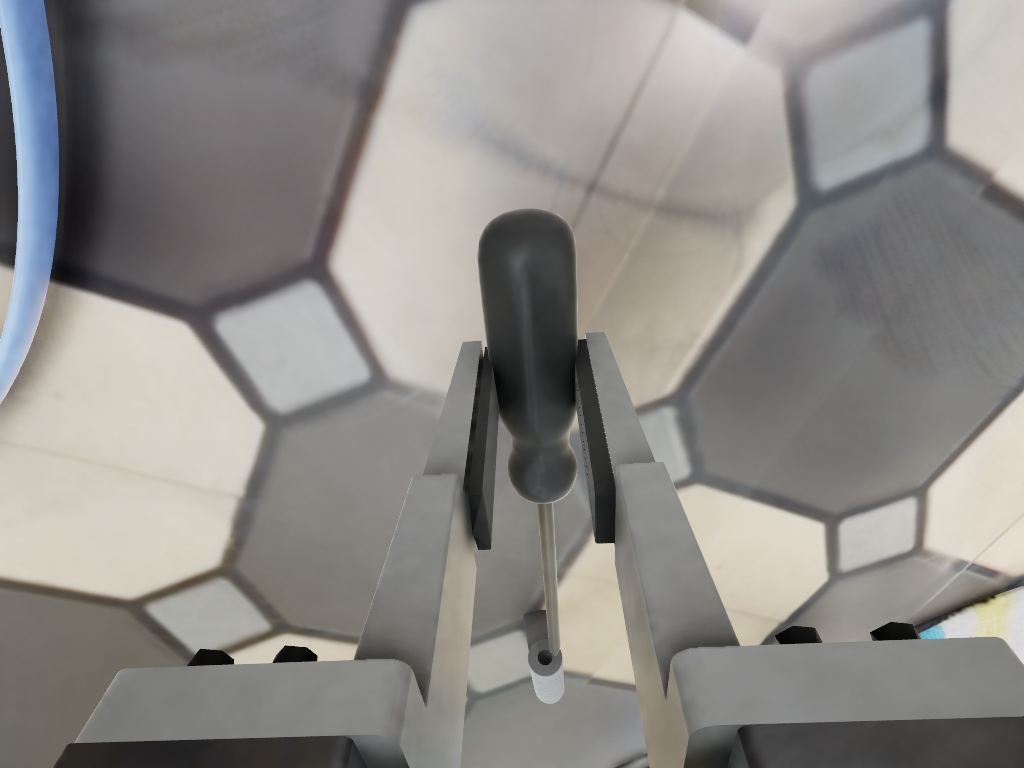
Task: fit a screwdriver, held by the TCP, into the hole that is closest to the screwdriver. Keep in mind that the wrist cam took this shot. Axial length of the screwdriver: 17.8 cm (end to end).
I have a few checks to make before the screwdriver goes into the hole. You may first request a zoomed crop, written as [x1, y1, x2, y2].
[520, 590, 620, 690]
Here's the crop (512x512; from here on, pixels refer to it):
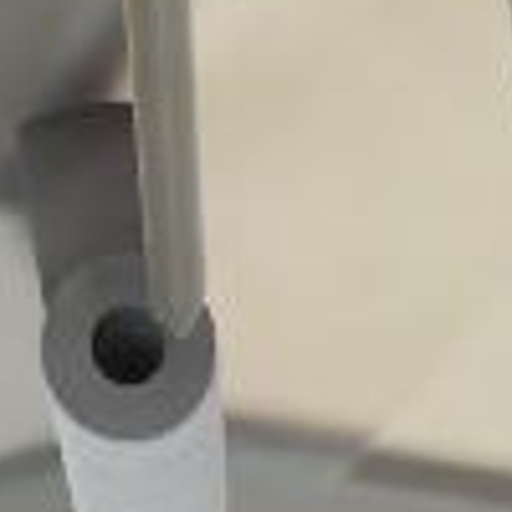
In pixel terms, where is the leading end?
[182, 330]
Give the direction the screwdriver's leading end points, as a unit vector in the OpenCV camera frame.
[0.08, 0.74, 0.66]
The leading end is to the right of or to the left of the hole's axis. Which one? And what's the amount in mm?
right, 4.2 mm
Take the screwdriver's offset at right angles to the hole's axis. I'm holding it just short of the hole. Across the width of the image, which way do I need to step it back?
To the left.
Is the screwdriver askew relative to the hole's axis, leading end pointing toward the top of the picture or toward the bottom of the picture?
down
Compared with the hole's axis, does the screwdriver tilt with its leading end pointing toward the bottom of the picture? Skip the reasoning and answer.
yes
